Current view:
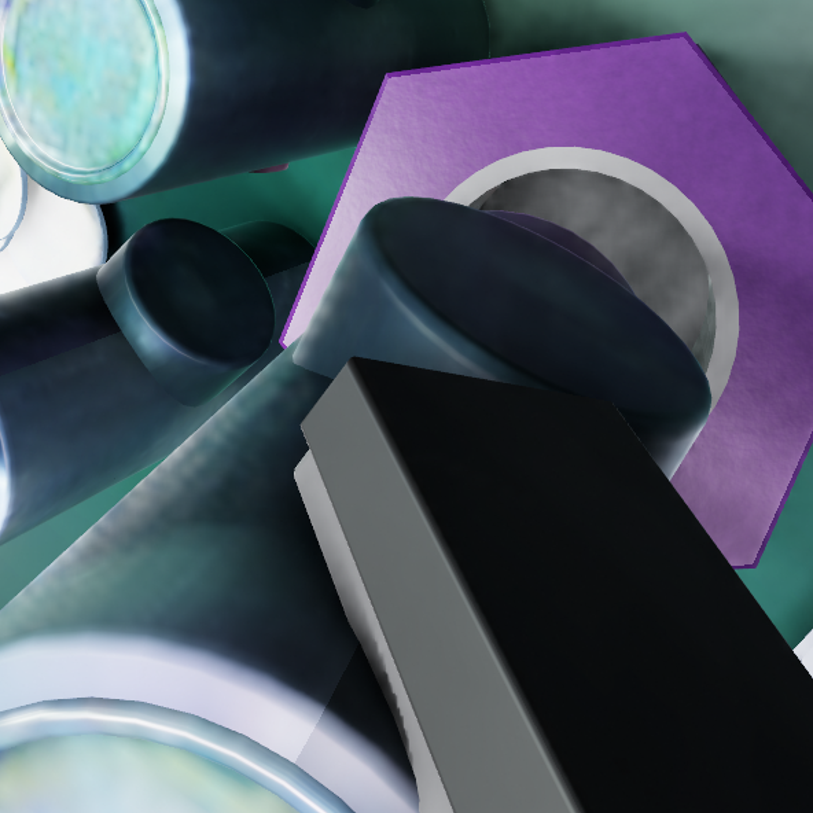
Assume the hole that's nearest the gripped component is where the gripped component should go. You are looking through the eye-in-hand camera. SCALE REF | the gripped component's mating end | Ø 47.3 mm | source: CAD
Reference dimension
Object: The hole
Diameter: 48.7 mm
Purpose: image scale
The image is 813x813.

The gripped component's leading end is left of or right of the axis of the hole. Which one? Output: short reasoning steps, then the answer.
Leading end at (502, 356), hole at (566, 315)
Gap along the axis ≈ 13.4 mm
Pushed straight in, it lands at (514, 337)
Its miss has a component of 51.7 px left
Scale that way ≈ 5.96 px/mm
Offset = 51.7 / 5.96 = 8.7 mm
=> Left

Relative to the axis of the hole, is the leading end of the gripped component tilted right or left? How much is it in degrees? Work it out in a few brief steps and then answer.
Leading end at (502, 356)
50 mm back along its center line: (418, 515)
If it were straight, that would be at (436, 462)
The difference has a component of 19.4 px left
At about 8.8 px/mm, that's 19.4 / 8.8 = 2.2 mm
Its rear end leans asin(2.2 / 50) = 3° that way, so its leading end points right
=> Right, 3°

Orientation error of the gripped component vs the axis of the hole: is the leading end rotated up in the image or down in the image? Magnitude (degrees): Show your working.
Leading end at (502, 356)
50 mm back along its center line: (418, 515)
If it were straight, that would be at (436, 462)
The difference has a component of 55.2 px down in the image
At about 8.93 px/mm, that's 55.2 / 8.93 = 6.2 mm
Its rear end leans asin(6.2 / 50) = 7° that way, so its leading end points up in the image
=> Up, 7°

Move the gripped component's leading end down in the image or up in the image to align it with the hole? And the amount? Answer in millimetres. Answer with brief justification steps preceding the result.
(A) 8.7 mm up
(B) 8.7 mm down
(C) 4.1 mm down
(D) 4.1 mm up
Leading end at (502, 356), hole at (566, 315)
Gap along the axis ≈ 13.4 mm
Pushed straight in, it lands at (514, 337)
Its miss has a component of 24.7 px down in the image
Scale that way ≈ 5.96 px/mm
Offset = 24.7 / 5.96 = 4.1 mm
=> D
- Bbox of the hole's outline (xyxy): [423, 168, 715, 460]
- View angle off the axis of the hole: 12°
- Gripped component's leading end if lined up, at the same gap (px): (558, 332)
